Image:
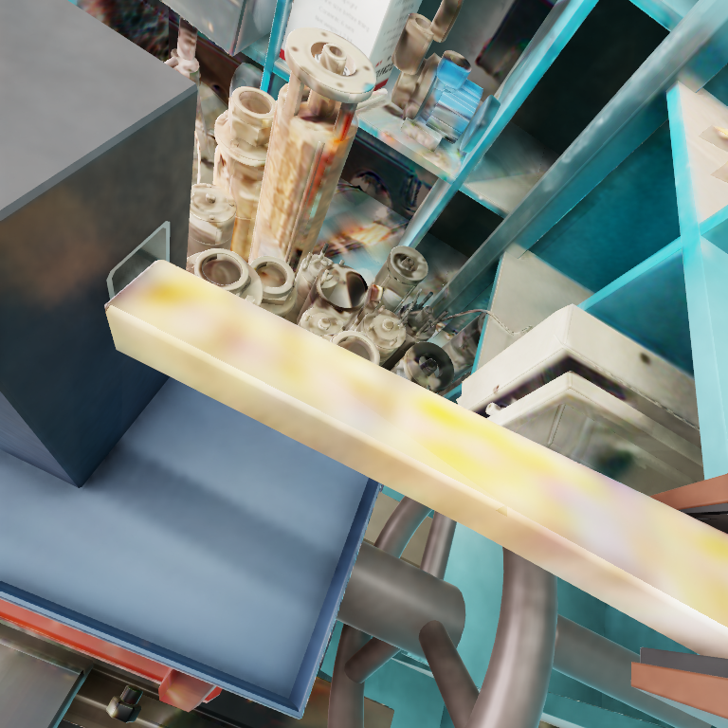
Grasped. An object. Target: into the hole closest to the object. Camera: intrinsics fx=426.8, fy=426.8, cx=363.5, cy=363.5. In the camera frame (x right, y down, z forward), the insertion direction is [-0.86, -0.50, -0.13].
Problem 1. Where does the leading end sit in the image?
(134,301)
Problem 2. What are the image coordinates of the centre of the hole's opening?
(141,269)
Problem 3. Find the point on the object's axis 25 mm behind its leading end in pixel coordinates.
(254,362)
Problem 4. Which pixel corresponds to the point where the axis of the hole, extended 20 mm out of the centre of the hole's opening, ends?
(224,317)
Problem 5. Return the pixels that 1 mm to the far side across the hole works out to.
2.0
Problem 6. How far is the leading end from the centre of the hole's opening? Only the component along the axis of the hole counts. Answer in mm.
7.0 mm
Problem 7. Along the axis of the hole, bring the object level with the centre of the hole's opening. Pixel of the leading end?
(99,282)
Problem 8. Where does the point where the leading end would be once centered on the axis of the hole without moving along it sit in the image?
(171,286)
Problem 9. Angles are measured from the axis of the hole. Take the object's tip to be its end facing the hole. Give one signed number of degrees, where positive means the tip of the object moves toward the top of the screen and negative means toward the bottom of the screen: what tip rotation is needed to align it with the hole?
3
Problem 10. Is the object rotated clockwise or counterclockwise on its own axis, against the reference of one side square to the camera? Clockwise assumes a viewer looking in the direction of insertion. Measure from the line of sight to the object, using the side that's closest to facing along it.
clockwise
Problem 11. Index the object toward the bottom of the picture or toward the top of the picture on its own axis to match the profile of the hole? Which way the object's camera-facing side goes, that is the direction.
down
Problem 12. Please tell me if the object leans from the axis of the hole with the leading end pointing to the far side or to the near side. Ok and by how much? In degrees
6 degrees to the far side
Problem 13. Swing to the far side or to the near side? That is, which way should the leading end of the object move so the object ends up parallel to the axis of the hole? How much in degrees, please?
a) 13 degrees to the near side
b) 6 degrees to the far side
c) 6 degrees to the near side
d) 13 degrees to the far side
c
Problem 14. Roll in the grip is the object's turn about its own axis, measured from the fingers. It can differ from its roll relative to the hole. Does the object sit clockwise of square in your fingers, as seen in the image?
Yes
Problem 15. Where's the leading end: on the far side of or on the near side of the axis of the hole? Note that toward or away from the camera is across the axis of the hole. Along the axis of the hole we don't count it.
near side
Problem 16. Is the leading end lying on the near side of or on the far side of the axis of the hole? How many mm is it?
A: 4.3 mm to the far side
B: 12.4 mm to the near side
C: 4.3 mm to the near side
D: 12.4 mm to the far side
B
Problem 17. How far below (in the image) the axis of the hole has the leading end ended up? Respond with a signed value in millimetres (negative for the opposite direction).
6.2
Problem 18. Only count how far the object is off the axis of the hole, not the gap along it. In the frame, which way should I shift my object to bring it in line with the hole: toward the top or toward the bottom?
top
